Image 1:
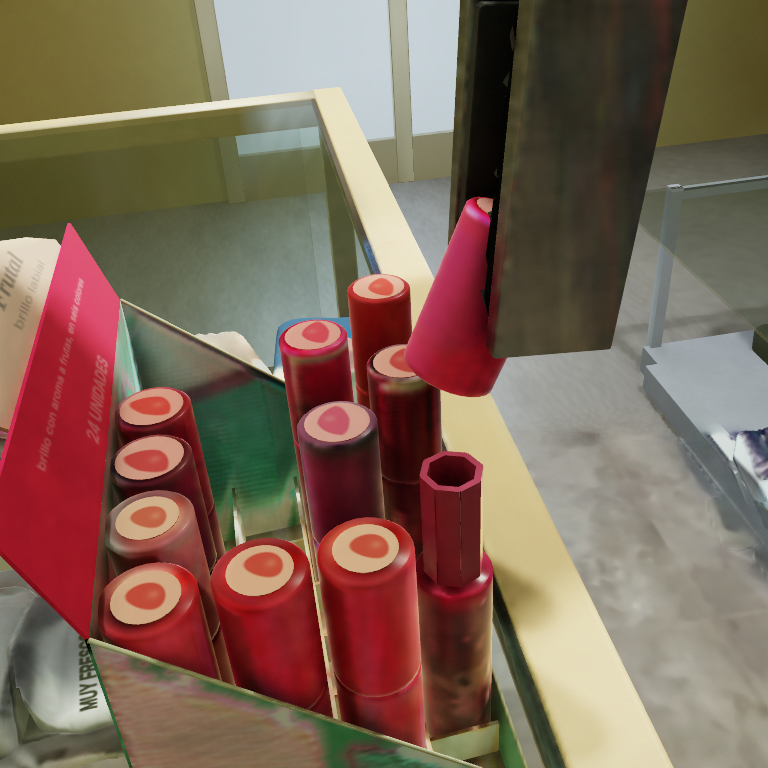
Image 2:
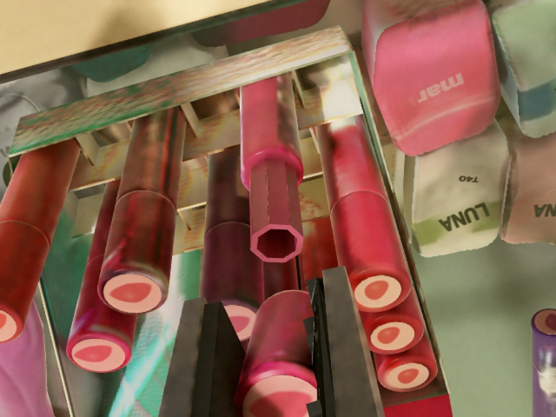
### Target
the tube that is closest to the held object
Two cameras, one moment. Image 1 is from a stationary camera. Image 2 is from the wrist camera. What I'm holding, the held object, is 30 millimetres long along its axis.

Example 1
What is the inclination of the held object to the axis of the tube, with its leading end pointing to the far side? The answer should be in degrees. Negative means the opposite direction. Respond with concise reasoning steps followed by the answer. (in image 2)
If it were straight, the held object would be seen about 50° from end-on
It's seen about 27° from end-on
Its rear end leans 50 - 27 = 23° to the near side, so its leading end points to the far side
Answer: 23
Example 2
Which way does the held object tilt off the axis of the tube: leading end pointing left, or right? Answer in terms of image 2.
right
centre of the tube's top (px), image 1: (451, 470)
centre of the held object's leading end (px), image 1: (447, 371)
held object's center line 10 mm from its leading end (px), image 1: (468, 323)
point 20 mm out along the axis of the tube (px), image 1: (449, 386)
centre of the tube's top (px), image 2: (276, 244)
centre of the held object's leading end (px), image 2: (295, 326)
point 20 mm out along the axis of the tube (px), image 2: (281, 308)
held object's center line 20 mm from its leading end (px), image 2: (288, 378)
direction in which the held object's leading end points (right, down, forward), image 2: [0.08, -0.29, 0.95]
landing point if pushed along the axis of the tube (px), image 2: (287, 244)
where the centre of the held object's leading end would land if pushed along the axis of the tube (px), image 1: (449, 479)
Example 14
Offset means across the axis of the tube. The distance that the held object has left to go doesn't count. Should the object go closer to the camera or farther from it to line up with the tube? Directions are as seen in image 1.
Farther
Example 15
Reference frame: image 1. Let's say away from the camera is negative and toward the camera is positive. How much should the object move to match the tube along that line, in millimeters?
-2.6 mm
